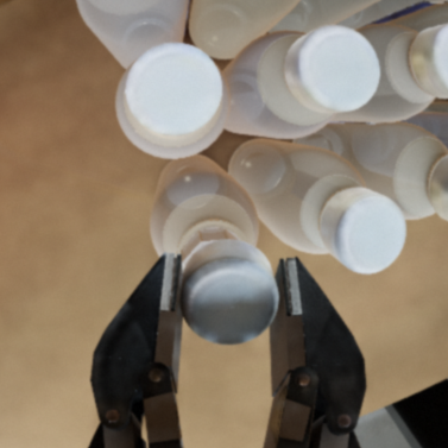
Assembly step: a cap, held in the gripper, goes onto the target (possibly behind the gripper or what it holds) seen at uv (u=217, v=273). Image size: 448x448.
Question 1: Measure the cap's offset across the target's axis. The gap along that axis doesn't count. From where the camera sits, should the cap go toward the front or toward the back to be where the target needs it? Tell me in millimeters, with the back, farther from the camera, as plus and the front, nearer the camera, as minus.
-2.4 mm
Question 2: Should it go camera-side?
Yes.
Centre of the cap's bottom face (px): [227, 281]
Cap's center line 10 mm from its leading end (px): [228, 294]
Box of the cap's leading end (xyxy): [182, 238, 273, 320]
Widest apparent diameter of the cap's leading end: 91 px
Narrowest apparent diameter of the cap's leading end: 81 px
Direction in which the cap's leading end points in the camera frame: [0.02, -0.37, 0.93]
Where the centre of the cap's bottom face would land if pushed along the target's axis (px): [226, 276]
